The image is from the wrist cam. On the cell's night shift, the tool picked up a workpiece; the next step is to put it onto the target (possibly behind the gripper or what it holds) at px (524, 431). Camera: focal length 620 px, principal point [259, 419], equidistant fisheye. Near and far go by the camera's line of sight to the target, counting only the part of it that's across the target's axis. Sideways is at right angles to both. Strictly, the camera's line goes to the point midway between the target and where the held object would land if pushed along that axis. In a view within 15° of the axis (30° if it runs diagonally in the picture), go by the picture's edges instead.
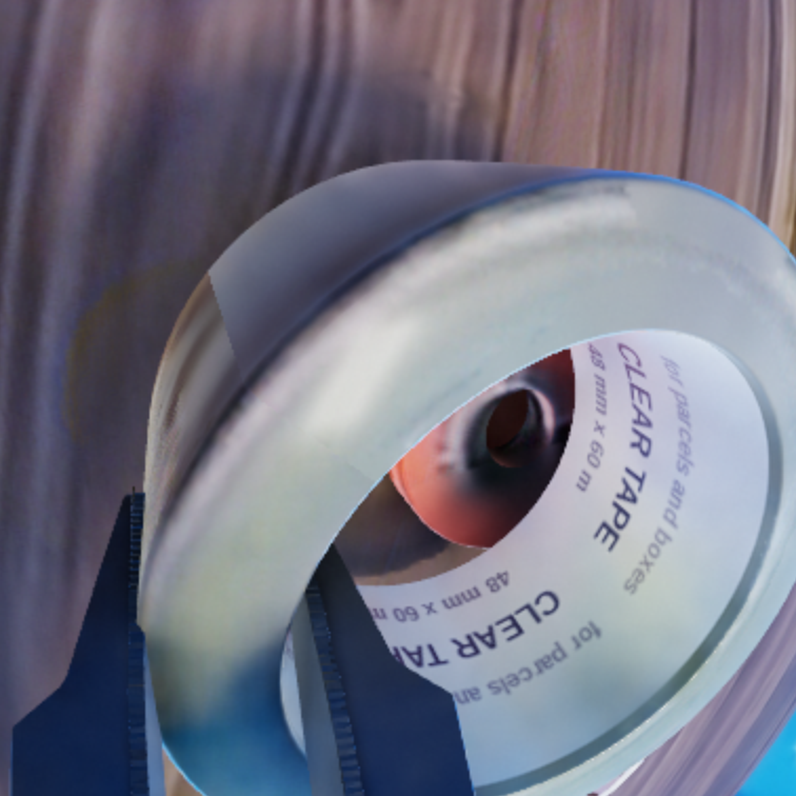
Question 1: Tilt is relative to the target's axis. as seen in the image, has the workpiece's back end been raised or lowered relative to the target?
it's been lowered.
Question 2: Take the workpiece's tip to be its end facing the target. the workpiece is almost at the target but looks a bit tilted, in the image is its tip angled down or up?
its tip is angled up.
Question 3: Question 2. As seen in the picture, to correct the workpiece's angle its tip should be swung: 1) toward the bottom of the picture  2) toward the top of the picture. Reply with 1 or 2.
1
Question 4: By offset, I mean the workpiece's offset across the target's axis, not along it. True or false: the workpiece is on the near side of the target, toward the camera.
True
